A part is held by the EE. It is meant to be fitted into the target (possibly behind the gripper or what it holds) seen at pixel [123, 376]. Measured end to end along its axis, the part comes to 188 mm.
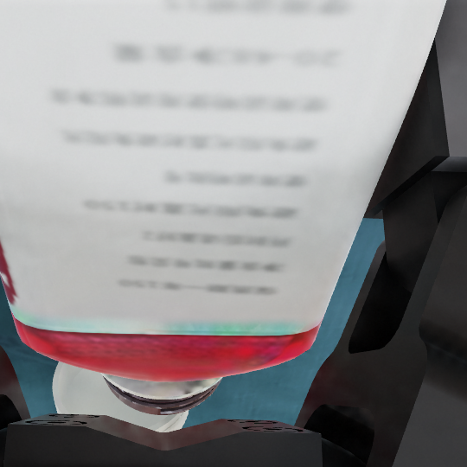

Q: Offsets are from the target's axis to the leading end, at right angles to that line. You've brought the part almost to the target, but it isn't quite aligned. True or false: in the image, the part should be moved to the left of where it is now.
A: True

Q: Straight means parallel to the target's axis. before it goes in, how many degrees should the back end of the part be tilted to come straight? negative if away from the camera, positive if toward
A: -5°

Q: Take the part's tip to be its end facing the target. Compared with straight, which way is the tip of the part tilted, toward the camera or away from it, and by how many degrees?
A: Away from the camera, 5°

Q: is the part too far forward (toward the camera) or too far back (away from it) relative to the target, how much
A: too far forward, 1.0 mm

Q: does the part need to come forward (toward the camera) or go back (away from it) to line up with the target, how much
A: back, 1.0 mm

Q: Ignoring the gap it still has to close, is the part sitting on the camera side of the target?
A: Yes
